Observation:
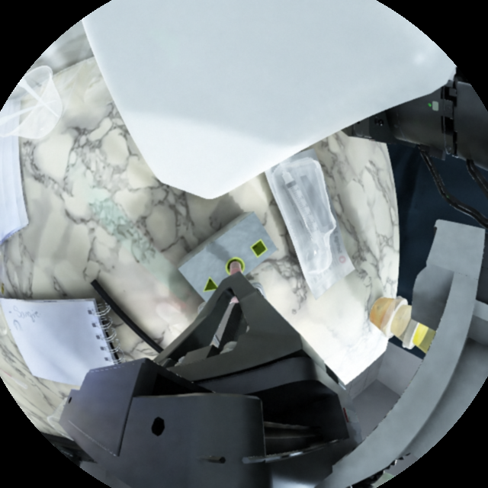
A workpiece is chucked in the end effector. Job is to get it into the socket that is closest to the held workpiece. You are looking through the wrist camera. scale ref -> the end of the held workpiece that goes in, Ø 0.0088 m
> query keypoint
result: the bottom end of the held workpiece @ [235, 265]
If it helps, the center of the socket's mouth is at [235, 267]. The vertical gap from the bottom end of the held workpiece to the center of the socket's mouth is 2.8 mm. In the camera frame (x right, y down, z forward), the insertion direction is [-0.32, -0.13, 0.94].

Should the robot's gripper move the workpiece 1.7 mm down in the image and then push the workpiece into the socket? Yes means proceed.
No. Tilt the workpiece's tail end 12° right and 18° up in the image, pivoting on its leading end. Then make that move, and slide it straight in.
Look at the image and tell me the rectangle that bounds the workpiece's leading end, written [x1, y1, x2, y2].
[230, 261, 240, 270]
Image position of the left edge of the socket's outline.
[227, 267]
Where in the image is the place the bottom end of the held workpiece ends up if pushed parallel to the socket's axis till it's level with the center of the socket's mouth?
[234, 264]
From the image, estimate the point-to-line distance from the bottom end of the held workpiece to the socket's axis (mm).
1.9
